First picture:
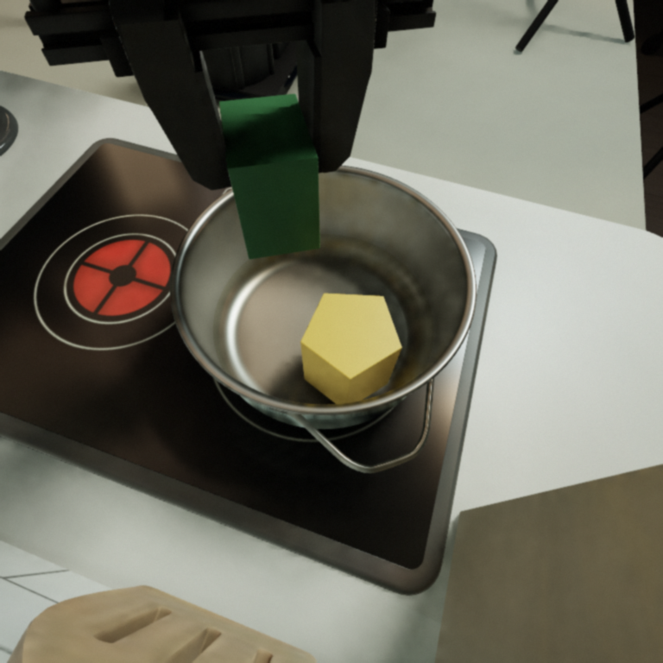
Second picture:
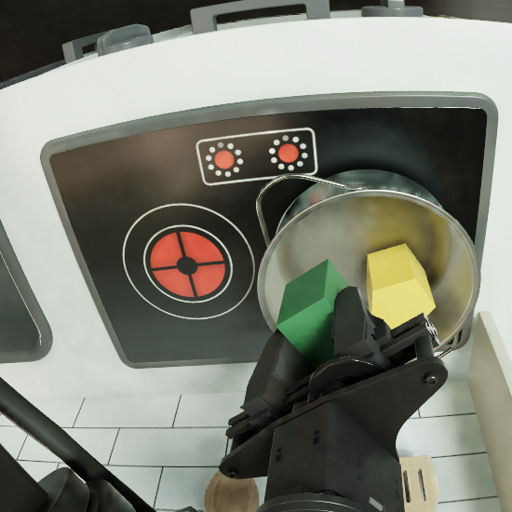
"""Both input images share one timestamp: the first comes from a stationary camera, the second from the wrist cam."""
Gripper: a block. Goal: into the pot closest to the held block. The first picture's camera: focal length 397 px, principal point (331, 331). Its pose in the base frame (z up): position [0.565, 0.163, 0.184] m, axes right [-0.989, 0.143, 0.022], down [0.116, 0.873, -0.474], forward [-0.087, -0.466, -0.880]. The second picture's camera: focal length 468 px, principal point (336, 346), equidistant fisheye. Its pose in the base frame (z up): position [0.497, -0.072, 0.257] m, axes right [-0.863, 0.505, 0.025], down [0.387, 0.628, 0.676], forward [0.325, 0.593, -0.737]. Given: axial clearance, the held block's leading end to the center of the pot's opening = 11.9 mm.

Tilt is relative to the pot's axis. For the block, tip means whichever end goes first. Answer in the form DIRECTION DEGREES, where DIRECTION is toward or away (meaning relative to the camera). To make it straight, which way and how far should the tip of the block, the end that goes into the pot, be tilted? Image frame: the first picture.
away 6
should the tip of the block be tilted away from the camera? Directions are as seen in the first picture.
yes
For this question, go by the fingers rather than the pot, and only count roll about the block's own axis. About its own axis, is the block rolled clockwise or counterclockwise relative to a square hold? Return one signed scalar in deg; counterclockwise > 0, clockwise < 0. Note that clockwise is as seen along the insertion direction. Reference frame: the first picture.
-2
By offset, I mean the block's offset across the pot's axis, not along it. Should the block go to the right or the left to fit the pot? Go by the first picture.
It should go to the right.
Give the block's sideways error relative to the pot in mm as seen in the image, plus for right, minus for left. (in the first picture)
-17 mm
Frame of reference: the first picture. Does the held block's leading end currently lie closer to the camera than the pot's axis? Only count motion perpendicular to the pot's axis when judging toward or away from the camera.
no
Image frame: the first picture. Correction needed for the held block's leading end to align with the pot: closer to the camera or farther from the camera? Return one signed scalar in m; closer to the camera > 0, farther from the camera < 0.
0.015
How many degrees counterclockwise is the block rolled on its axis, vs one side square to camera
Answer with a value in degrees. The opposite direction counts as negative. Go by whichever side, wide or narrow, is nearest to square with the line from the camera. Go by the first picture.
3
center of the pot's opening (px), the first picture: (324, 267)
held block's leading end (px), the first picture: (277, 219)
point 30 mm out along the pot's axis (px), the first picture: (324, 211)
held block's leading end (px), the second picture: (329, 299)
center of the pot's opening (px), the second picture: (370, 294)
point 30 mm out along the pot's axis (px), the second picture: (375, 331)
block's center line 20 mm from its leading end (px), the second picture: (327, 322)
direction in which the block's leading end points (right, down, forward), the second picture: [0.03, -0.61, 0.79]
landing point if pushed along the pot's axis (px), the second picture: (329, 286)
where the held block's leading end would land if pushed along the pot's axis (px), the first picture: (280, 239)
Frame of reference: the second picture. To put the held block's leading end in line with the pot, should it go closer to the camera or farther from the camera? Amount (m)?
0.008 m farther
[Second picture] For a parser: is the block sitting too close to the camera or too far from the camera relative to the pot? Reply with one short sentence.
It is too close to the camera.
